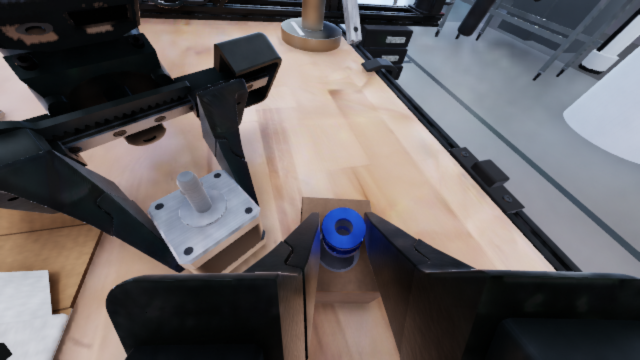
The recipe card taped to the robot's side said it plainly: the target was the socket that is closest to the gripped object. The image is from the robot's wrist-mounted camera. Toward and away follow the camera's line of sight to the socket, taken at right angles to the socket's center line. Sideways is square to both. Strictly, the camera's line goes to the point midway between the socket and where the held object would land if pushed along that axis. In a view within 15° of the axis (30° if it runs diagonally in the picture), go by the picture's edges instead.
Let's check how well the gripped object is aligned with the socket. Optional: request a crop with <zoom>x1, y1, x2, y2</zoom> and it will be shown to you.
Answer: <zoom>310, 200, 410, 300</zoom>
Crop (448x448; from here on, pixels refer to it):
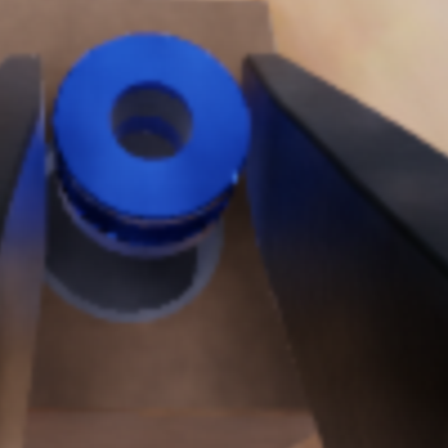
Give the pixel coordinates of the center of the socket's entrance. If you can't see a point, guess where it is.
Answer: [121, 213]
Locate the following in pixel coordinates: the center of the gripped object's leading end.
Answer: [143, 167]
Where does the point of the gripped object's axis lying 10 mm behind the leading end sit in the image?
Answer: [148, 134]
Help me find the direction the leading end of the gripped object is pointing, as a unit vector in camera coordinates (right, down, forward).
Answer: [0.03, 0.57, 0.82]
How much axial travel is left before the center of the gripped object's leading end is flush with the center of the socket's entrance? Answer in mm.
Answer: 8 mm
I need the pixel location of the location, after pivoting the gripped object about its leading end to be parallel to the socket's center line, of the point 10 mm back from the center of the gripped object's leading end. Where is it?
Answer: [161, 128]
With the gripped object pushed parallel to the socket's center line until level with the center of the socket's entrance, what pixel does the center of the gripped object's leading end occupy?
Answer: [130, 195]
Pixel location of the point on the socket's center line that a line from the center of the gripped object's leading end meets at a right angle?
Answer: [134, 186]
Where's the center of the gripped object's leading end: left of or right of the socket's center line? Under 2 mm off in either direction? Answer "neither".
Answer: neither
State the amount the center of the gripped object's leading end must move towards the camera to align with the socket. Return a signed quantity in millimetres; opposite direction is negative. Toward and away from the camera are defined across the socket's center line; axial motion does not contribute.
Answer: 3
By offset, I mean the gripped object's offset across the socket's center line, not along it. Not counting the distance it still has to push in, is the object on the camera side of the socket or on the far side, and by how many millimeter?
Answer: On the far side, 3 mm.
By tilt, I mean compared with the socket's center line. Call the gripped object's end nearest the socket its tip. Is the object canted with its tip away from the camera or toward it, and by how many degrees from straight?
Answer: Tip away from the camera, 7°
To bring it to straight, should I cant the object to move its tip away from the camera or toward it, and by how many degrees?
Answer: Tip toward the camera, 7°
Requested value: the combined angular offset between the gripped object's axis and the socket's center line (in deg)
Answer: 9
